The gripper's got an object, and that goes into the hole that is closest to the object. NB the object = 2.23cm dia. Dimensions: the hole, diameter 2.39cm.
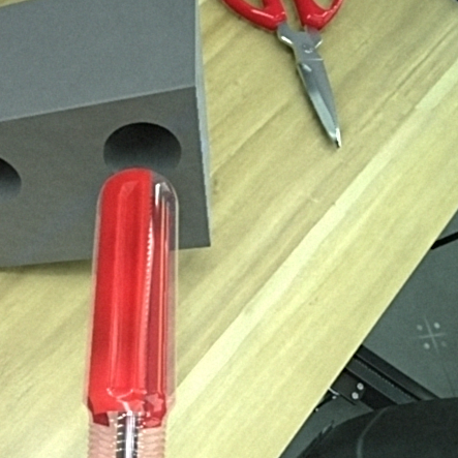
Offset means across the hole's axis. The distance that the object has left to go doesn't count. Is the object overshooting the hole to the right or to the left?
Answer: left
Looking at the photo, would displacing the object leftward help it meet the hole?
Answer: No
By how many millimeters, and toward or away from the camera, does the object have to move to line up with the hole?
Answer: 7 mm away from the camera.
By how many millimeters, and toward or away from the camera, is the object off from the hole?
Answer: 7 mm toward the camera.
